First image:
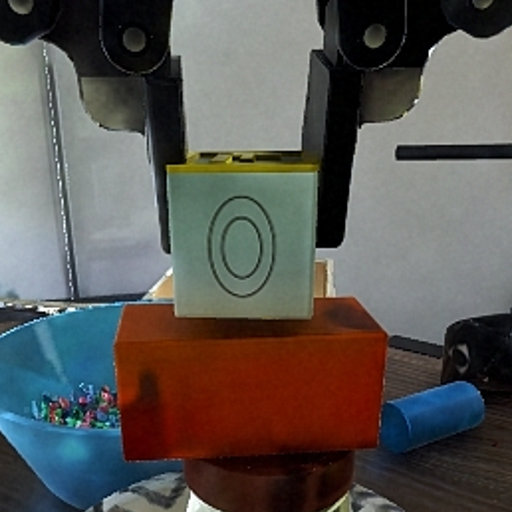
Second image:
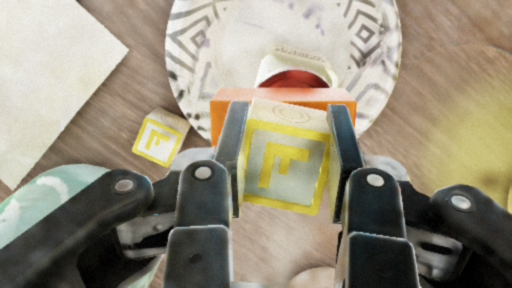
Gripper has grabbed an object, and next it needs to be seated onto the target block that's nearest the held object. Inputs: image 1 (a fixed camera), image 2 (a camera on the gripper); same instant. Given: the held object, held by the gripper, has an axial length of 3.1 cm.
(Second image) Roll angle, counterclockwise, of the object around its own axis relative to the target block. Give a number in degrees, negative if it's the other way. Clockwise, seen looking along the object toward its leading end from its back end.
-11.1
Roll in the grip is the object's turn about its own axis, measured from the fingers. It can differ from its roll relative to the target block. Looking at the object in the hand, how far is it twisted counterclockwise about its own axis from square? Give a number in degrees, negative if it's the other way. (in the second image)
-9.6
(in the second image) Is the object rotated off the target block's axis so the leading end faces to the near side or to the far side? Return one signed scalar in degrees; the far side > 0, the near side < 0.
-0.4
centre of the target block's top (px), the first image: [246, 316]
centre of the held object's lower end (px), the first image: [247, 298]
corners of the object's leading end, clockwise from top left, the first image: [195, 280], [311, 281], [312, 320], [172, 318]
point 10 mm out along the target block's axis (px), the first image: [246, 274]
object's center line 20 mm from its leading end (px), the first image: [246, 210]
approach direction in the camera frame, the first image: [0.01, 0.92, 0.39]
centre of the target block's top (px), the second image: [281, 135]
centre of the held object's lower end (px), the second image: [282, 138]
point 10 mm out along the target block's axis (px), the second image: [282, 143]
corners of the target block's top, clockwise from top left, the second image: [208, 100], [357, 101], [352, 168], [211, 166]
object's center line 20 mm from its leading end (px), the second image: [282, 156]
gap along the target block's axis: 4.4 mm
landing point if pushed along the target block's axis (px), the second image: [282, 134]
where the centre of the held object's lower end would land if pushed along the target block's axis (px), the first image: [247, 316]
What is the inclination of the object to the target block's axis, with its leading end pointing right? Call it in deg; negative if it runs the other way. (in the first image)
+0.7
